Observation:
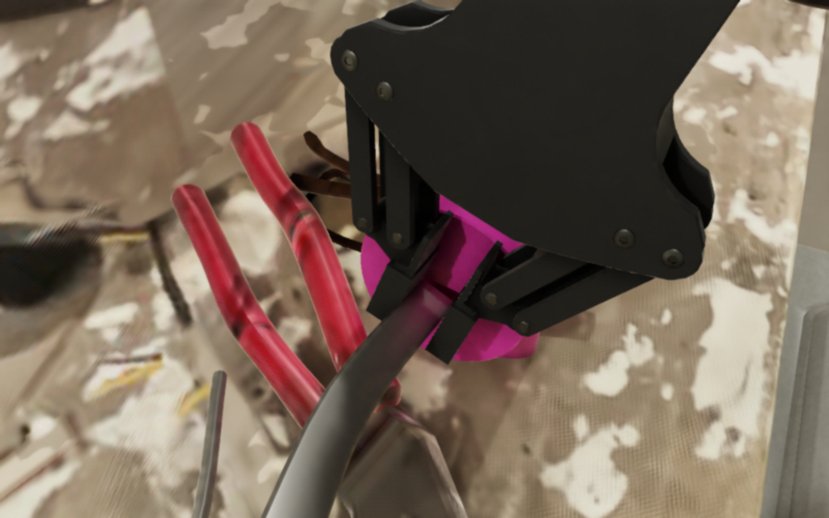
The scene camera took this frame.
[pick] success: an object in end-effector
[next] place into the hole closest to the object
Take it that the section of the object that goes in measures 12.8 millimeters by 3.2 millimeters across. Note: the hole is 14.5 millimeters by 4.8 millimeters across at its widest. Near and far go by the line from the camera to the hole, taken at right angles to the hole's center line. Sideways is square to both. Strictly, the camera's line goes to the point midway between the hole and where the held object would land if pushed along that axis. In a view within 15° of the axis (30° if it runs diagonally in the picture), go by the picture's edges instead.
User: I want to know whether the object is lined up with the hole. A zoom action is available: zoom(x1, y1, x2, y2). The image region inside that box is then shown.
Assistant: zoom(350, 230, 530, 410)
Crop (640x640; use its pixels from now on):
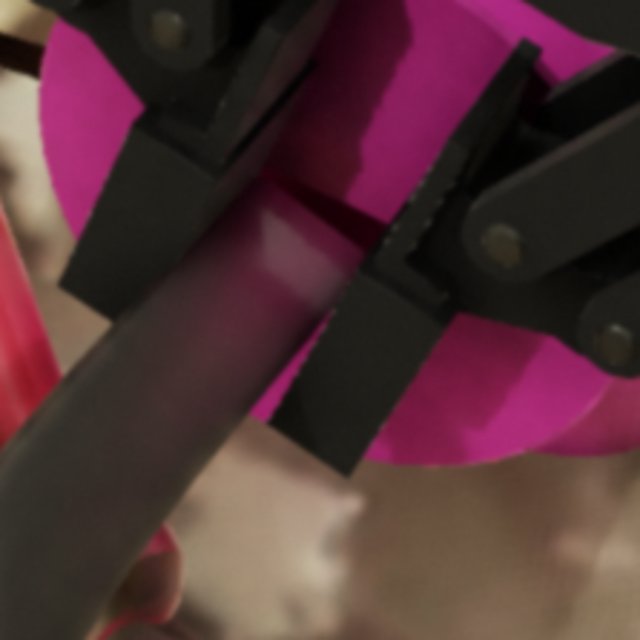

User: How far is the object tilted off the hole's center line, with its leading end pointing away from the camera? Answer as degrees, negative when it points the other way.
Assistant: 8

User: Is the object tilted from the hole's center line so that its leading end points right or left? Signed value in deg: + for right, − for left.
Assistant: -3

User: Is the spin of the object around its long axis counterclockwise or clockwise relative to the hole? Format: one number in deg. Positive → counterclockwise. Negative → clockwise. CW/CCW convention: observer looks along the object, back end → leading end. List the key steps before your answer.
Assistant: Across its leading end, its midline runs from [245, 180] to [367, 262]
Matched to the hole, that would run from [239, 193] to [374, 249]
So it's rolled about 14° clockwise
Answer: -14

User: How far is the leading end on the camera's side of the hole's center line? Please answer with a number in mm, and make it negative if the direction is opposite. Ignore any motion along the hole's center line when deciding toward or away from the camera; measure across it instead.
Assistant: 3.9

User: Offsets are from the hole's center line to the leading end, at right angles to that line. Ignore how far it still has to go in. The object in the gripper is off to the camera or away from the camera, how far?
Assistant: To the camera, 3.9 mm.

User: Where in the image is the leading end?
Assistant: [306, 221]

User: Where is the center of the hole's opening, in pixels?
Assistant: [320, 213]

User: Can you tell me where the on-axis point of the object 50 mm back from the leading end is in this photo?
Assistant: [48, 622]

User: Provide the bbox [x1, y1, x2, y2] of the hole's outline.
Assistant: [244, 167, 398, 260]

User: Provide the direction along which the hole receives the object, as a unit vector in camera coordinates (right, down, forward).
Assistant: [0.46, -0.54, 0.71]

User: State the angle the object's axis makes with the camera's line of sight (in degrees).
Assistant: 38°

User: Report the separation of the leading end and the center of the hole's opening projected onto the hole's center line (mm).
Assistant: 5.5 mm

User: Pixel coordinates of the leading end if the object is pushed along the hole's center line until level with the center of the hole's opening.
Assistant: [334, 184]

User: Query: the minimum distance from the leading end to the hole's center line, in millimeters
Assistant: 3.9 mm
